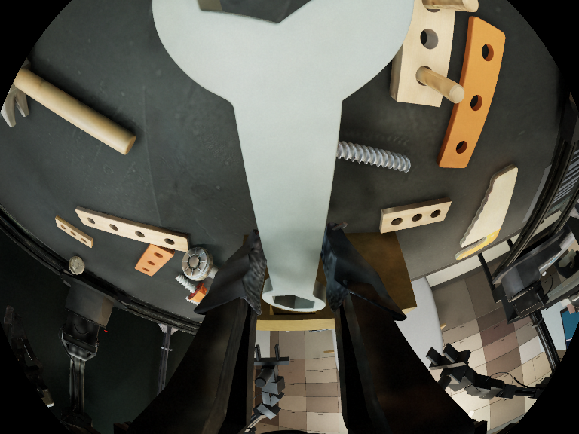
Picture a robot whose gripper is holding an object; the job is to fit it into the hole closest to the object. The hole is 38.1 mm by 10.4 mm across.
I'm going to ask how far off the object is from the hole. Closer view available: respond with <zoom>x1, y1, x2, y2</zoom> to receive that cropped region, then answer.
<zoom>160, 150, 430, 420</zoom>
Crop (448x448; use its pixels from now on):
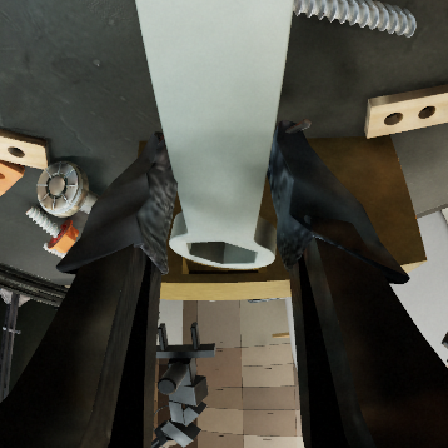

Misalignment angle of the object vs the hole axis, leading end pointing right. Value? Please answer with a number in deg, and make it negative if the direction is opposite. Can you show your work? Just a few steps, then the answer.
Leading end at (224, 256)
50 mm back along its center line: (222, 204)
If it were straight, that would be at (226, 205)
The difference has a component of 4.1 px left
At about 3.62 px/mm, that's 4.1 / 3.62 = 1.1 mm
Its rear end leans asin(1.1 / 50) = 1° that way, so its leading end points right
Final answer: 1

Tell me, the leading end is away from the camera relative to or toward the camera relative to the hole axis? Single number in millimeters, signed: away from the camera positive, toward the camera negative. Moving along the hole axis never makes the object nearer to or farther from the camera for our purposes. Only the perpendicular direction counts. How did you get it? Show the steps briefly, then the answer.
Leading end at (224, 256), hole at (224, 263)
Gap along the axis ≈ 19.4 mm
Pushed straight in, it lands at (223, 268)
Its miss has a component of 5.0 px toward the camera
Scale that way ≈ 2.07 px/mm
Offset = 5.0 / 2.07 = 2.4 mm
Final answer: -2.4

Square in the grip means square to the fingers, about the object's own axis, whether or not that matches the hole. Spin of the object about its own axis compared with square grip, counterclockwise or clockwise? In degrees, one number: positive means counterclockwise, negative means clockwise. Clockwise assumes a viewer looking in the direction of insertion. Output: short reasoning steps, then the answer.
Across its leading end, its midline runs from (206, 253) to (242, 258)
Square in the fingers, that would run from (205, 256) to (242, 255)
So it's rolled about 8° clockwise
Final answer: -8

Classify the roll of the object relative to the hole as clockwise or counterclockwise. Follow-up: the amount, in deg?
10 degrees clockwise

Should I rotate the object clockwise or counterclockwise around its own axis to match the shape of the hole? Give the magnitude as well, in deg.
10 degrees counterclockwise
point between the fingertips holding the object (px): (220, 132)
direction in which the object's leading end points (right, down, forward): [0.03, 0.65, 0.76]
